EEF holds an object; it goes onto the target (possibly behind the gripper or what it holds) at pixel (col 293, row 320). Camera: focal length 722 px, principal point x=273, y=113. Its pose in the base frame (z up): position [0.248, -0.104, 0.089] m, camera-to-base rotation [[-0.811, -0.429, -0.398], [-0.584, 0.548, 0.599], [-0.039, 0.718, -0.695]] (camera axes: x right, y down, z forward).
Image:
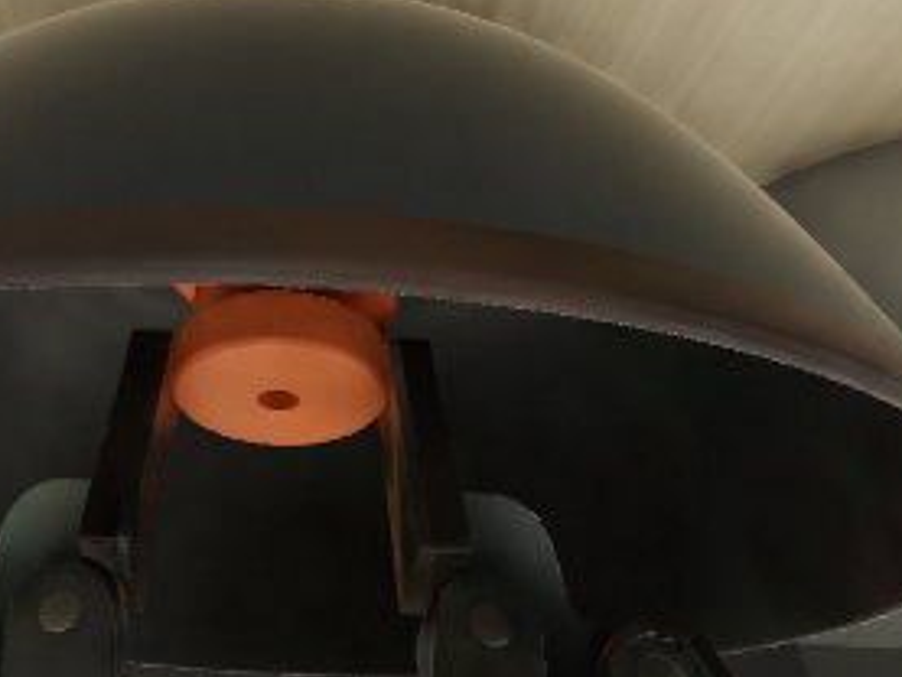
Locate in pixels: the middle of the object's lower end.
x=280, y=346

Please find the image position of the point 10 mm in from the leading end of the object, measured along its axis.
x=278, y=399

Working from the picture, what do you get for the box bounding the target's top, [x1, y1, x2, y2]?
[193, 265, 395, 366]

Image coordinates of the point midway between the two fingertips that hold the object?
x=280, y=353

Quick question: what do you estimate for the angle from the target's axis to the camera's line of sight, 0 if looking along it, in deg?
62°

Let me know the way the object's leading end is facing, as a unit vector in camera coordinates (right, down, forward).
[0.04, -0.67, 0.74]

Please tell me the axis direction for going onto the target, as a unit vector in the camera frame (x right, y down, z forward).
[0.04, -0.72, 0.69]

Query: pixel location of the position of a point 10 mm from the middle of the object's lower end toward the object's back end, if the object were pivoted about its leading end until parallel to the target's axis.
x=278, y=401

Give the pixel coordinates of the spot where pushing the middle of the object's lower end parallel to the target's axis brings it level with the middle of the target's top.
x=281, y=327

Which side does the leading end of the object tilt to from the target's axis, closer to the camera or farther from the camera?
farther

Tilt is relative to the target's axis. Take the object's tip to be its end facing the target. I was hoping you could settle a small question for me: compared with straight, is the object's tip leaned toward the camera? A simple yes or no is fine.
No

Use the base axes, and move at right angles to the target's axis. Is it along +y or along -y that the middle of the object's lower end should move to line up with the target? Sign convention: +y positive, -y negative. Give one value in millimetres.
-3.5

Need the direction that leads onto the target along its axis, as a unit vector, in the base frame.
[0.00, 0.00, -1.00]

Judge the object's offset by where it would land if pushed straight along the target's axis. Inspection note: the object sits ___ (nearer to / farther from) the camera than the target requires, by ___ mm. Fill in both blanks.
Farther from, 2.7 mm

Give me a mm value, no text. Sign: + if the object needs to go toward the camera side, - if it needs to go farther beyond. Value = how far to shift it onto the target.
2.7

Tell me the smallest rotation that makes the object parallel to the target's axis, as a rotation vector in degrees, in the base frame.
[-3, -2, 0]

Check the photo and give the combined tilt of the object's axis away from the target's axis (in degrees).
4°
